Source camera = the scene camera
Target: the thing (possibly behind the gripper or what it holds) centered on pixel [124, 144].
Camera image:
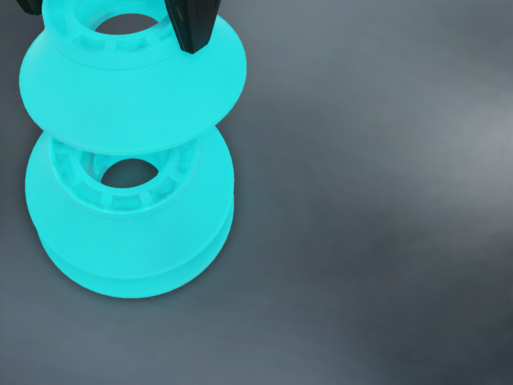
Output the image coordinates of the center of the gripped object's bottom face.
(133, 71)

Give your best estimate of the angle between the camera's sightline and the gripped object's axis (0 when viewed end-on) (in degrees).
46.8 deg

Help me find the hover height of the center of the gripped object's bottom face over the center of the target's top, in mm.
11.9 mm

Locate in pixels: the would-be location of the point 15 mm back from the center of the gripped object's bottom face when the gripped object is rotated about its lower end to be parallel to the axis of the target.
(129, 43)

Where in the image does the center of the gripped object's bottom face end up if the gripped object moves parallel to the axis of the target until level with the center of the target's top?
(136, 91)

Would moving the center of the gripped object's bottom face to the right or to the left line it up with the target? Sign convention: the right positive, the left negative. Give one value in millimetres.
-5.8

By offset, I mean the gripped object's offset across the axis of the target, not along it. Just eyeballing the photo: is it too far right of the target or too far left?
It's too far right.

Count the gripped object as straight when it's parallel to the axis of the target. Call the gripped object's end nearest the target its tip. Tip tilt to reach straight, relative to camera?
17.0° away from the camera.

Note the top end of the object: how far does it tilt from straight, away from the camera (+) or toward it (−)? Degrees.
17.0°

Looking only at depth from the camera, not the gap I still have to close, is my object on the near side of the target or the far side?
It's on the far side.

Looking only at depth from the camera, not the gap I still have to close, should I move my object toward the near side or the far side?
Toward the near side.

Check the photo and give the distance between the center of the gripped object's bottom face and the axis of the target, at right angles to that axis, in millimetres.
17.2 mm
